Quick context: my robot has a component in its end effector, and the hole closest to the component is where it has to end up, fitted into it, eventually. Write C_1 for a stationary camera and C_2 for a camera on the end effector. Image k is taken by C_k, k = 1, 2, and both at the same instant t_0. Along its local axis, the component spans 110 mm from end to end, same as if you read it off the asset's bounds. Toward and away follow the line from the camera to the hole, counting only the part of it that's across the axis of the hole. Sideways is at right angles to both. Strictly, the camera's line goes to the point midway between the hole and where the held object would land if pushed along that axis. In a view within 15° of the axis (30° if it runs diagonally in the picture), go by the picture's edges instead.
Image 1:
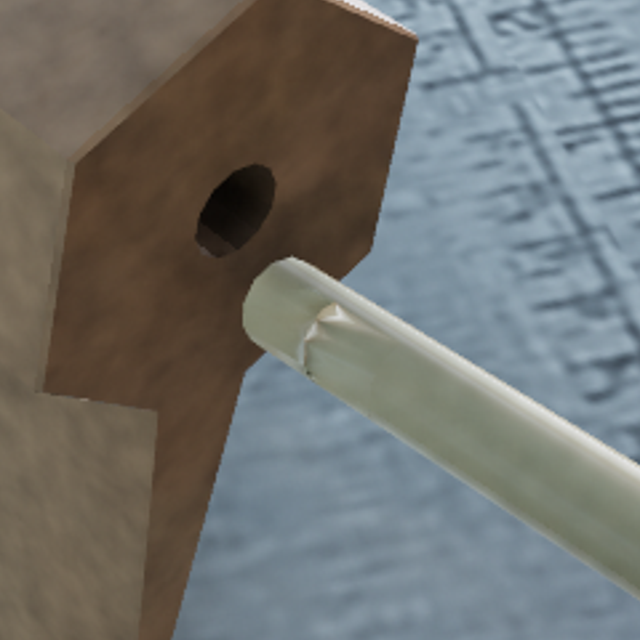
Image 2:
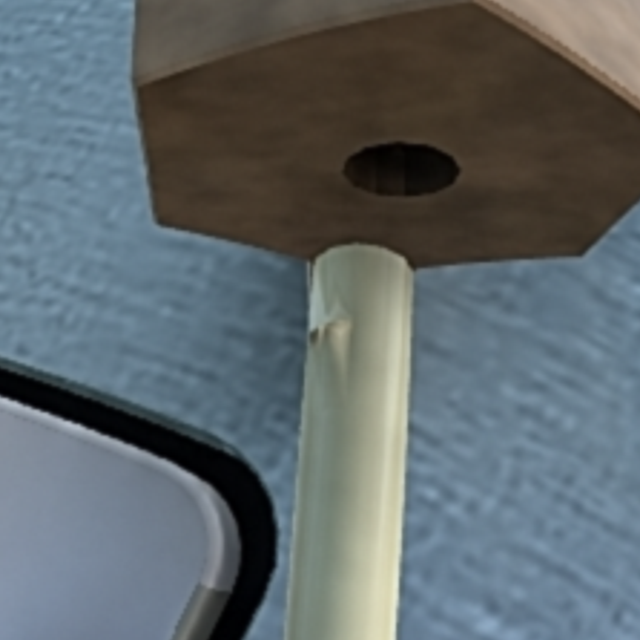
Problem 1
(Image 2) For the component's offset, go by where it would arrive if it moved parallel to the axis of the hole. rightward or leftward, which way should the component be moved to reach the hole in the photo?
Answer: rightward
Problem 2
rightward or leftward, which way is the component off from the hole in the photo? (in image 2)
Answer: leftward
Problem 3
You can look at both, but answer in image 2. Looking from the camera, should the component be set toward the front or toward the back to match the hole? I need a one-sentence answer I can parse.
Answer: It should be set toward the front.
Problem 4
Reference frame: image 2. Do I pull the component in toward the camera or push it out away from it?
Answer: Pull it in toward the camera, 2 mm.
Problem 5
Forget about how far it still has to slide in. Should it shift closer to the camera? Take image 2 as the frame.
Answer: Yes
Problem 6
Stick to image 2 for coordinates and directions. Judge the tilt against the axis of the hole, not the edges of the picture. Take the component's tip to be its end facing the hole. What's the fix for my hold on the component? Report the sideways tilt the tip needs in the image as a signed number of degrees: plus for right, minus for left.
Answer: -3°
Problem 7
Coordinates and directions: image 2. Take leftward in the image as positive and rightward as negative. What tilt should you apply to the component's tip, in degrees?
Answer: 3°
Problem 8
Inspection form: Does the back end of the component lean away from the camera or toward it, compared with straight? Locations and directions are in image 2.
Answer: The back end leans 10° toward the camera.
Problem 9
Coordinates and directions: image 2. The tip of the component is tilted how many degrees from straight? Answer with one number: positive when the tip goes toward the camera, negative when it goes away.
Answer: -10°
